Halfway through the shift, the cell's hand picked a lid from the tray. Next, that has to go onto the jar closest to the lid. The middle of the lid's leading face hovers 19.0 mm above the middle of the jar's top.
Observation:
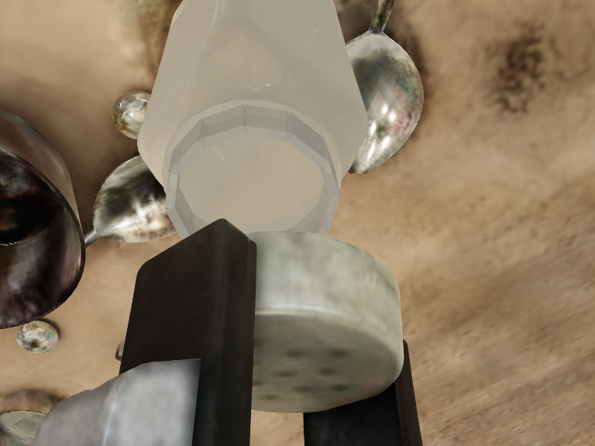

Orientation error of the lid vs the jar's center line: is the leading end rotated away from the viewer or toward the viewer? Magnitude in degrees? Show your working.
If it were straight, the lid would be seen about 44° from end-on
It's seen about 59° from end-on
Its rear end leans 59 - 44 = 15° away from the viewer, so its leading end points toward the viewer
Answer: 15° toward

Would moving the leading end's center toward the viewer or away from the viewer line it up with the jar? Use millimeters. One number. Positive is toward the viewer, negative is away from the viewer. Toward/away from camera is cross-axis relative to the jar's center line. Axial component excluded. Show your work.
Leading end at (287, 292), jar at (252, 203)
Gap along the axis ≈ 19.0 mm
Pushed straight on, it lands at (284, 228)
Its miss has a component of 26.5 px away from the viewer
Scale that way ≈ 3.87 px/mm
Offset = 26.5 / 3.87 = 6.8 mm
Answer: 6.8

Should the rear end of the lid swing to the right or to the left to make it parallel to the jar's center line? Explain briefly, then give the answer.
Leading end at (287, 292)
10 mm back along its center line: (285, 340)
If it were straight, that would be at (290, 332)
The difference has a component of 4.9 px to the left
At about 5.73 px/mm, that's 4.9 / 5.73 = 0.9 mm
Its rear end leans asin(0.9 / 10) = 5° that way, so its leading end points to the right
Answer: Right

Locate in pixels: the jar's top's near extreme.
(249, 125)

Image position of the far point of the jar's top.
(255, 268)

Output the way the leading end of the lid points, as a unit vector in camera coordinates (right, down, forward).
[0.04, -0.79, 0.61]

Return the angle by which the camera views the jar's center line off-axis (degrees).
36
